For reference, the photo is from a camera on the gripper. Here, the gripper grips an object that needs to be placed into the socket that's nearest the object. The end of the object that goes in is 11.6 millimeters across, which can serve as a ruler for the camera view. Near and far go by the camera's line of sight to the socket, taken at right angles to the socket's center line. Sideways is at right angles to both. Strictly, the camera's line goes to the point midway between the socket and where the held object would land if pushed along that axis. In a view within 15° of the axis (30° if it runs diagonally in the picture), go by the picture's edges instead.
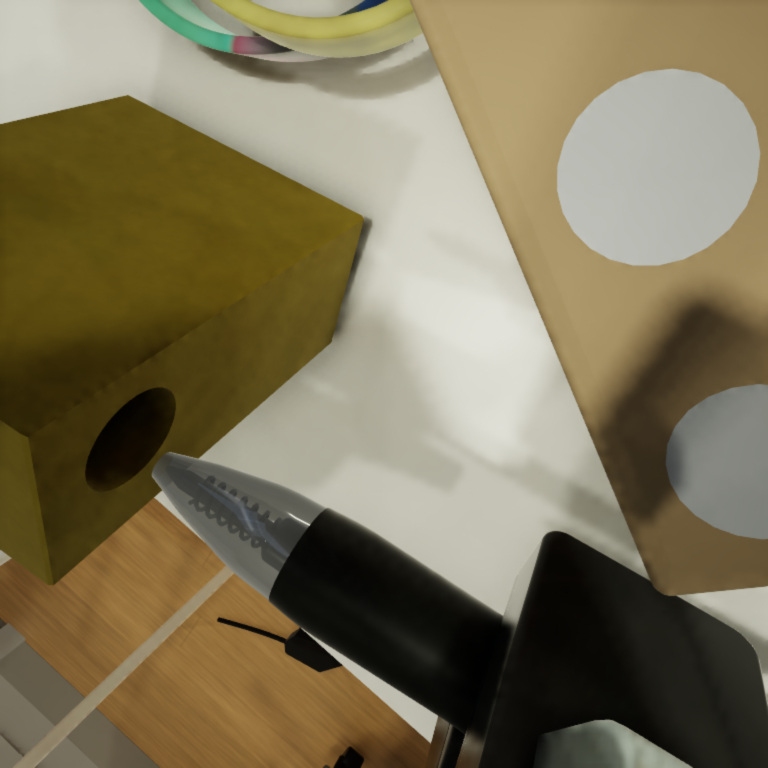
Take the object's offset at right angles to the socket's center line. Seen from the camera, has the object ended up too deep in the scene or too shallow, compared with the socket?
Too shallow
